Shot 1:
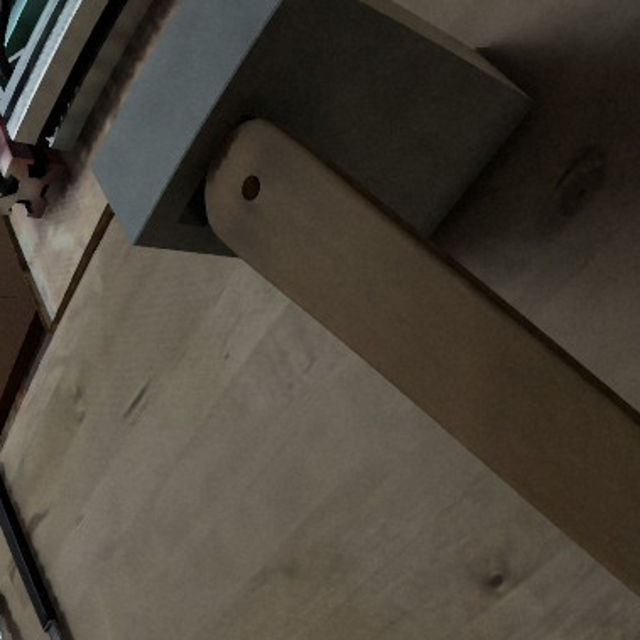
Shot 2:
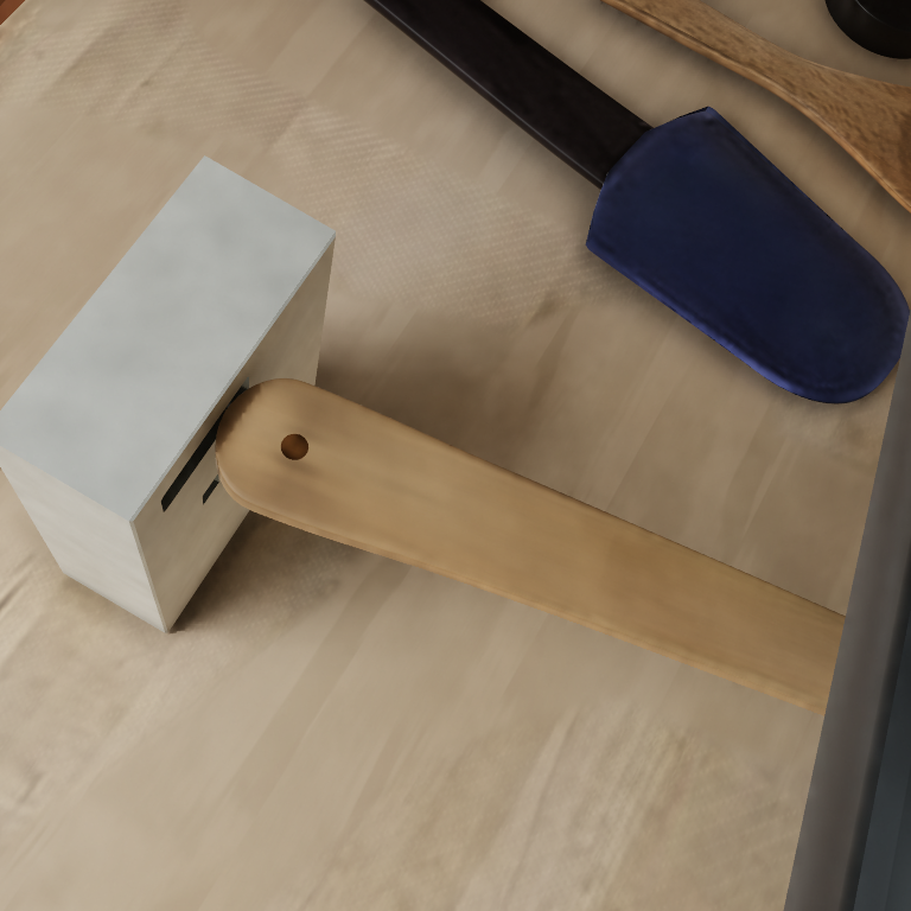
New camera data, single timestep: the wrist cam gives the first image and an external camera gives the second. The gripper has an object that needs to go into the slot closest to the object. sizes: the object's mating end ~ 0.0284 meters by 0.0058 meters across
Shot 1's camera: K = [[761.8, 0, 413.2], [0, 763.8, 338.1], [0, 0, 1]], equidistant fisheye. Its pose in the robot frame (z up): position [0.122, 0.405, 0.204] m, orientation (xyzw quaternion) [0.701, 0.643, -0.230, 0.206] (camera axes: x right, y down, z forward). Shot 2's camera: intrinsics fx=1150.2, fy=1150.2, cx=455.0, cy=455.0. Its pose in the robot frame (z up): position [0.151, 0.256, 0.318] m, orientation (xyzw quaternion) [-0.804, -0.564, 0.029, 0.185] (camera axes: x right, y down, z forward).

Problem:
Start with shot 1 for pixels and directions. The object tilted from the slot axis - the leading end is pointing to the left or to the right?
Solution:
left
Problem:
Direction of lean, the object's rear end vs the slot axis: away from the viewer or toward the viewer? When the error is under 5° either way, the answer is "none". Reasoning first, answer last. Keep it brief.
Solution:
If it were straight, the object would be seen about 46° from end-on
It's seen about 44° from end-on
Its rear end leans 46 - 44 = 2° toward the viewer, so its leading end points away from the viewer
Answer: none
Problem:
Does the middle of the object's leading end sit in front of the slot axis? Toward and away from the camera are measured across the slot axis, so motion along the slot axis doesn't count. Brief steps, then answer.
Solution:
Shot 1: leading end at (222, 158), slot at (222, 173)
Shot 2: leading end at (221, 423), slot at (206, 443)
Let g be the gap along the axis, d the offset away from shot 1's camera, and s the offset to the right in shot 1
s ≈ 2.1 mm
In shot 1 it looks -2.8 mm out along the axis: 0.73 g + 0.68 d - 0.01 s = -2.8
In shot 2 it looks 0.4 mm out along the axis: 0.98 g + 0.15 d + 0.16 s = 0.4
Solving: g = 0.8 mm, d = -5.0 mm
Answer: yes
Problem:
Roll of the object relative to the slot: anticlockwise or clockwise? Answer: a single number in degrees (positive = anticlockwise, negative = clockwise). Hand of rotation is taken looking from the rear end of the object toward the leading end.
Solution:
1
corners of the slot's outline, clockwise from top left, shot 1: (242, 113), (271, 122), (205, 227), (175, 223)
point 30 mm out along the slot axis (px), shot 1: (282, 257)
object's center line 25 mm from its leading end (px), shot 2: (336, 469)
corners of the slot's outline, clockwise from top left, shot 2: (249, 374), (249, 392), (163, 513), (160, 499)
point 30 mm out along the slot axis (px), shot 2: (333, 517)
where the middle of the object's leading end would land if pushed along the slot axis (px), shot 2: (218, 421)
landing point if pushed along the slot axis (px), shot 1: (221, 156)
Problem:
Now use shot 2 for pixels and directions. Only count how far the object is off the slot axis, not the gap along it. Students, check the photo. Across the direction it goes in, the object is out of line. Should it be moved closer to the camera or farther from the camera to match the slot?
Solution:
Farther
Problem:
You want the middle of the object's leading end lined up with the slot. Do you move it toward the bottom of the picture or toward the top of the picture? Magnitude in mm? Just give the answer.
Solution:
down, 5.1 mm
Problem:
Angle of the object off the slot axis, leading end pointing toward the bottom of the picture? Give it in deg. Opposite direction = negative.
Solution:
9
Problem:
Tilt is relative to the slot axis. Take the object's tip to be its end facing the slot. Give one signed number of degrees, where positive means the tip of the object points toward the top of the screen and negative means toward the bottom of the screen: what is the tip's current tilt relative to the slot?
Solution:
-9
